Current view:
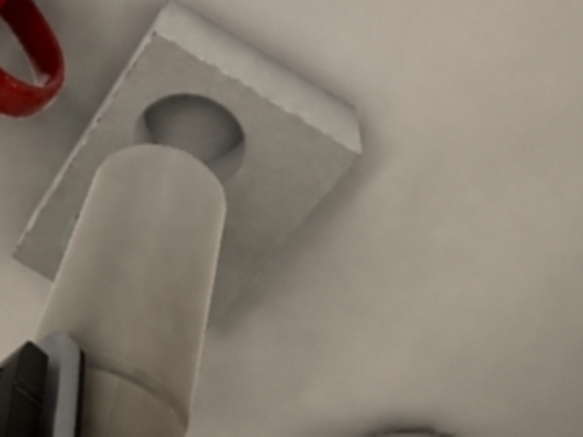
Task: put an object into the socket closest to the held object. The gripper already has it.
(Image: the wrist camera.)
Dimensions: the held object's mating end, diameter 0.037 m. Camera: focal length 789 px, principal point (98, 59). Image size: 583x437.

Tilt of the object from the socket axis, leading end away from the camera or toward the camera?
Toward

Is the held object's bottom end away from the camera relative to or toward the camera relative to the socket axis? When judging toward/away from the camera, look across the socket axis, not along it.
Toward

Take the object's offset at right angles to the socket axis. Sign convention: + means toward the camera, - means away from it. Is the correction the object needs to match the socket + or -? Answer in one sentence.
The correction is -.

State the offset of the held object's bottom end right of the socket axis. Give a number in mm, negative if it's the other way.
-4.5

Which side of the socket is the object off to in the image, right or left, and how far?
Left, 4.5 mm

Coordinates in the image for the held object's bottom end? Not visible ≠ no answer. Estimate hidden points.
(160, 192)

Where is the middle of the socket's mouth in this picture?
(188, 144)

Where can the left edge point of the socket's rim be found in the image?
(134, 128)

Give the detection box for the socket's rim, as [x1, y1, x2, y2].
[133, 93, 245, 192]

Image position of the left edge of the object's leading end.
(97, 174)

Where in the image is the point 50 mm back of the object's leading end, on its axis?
(118, 341)

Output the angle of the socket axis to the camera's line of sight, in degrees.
30.8°

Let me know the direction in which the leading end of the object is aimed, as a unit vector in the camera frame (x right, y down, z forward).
[0.25, -0.54, 0.80]

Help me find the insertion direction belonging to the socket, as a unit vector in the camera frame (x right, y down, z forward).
[0.23, -0.40, 0.89]

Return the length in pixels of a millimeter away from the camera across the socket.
2.6

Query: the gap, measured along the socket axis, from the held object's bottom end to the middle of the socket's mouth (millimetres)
45.7 mm

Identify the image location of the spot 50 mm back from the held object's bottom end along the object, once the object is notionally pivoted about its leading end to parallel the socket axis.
(124, 316)

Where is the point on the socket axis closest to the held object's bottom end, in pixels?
(168, 224)

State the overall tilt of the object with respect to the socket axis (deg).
9.5°
